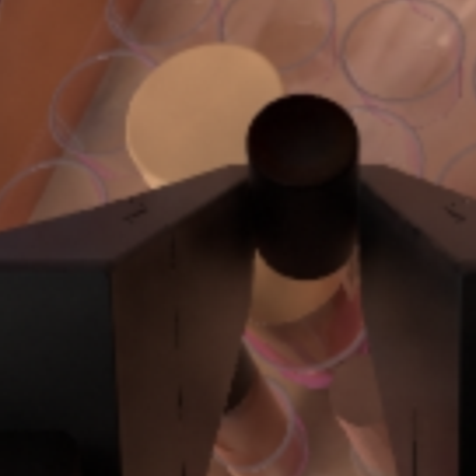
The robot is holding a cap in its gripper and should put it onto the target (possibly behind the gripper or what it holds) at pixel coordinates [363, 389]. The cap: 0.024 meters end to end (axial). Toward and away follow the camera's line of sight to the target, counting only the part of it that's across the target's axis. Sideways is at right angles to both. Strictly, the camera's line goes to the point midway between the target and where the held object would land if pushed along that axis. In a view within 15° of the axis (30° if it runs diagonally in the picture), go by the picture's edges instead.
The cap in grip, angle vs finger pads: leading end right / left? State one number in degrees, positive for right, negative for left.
0
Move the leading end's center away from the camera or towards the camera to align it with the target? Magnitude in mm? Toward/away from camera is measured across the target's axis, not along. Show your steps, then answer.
Leading end at (306, 235), target at (363, 389)
Gap along the axis ≈ 34.7 mm
Pushed straight on, it lands at (356, 338)
Its miss has a component of 48.7 px away from the camera
Scale that way ≈ 6.24 px/mm
Offset = 48.7 / 6.24 = 7.8 mm
=> 7.8 mm towards
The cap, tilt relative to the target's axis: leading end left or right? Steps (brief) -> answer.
Leading end at (306, 235)
20 mm back along its center line: (302, 151)
If it were straight, that would be at (270, 162)
The difference has a component of 32.8 px right
At about 7.72 px/mm, that's 32.8 / 7.72 = 4.2 mm
Its rear end leans asin(4.2 / 20) = 12° that way, so its leading end points left
=> left
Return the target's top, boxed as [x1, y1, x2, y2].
[329, 354, 398, 426]
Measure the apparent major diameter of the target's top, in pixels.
74
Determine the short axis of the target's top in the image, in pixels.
69
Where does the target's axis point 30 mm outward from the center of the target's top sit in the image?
(320, 305)
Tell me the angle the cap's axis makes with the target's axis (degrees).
12
